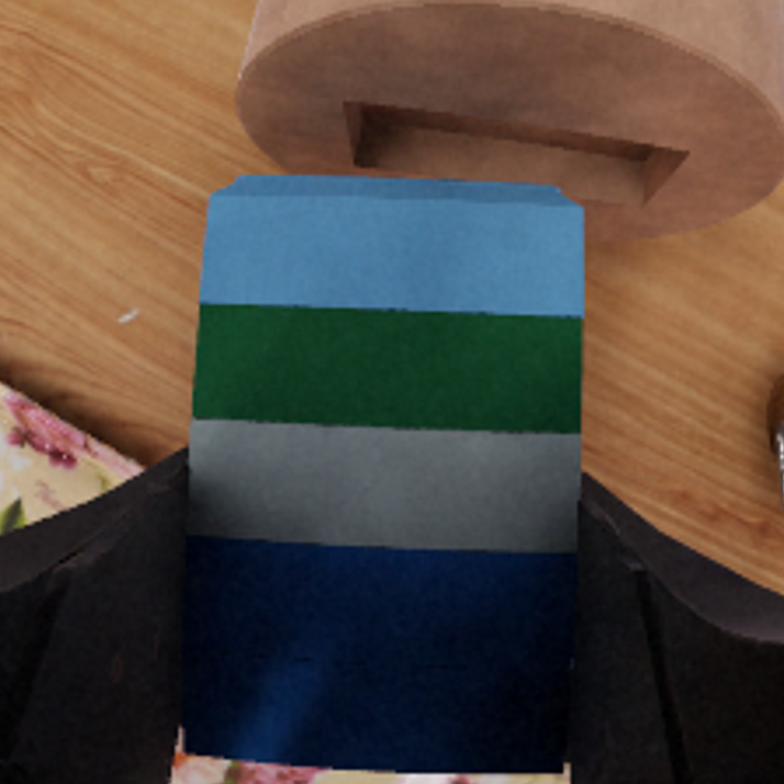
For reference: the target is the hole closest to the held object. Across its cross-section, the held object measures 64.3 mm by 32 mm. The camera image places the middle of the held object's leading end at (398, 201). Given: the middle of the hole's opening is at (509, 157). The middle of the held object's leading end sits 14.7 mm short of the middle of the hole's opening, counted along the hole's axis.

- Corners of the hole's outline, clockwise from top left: (342, 100), (691, 152), (642, 207), (354, 166)
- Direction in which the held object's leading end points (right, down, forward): [0.04, -0.99, 0.17]
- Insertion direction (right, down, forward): [0.13, -0.98, 0.17]
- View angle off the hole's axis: 67 deg
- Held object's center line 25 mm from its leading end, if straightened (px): (379, 330)
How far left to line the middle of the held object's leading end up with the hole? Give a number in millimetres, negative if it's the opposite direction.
-21
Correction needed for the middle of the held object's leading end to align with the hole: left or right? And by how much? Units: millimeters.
21 mm right
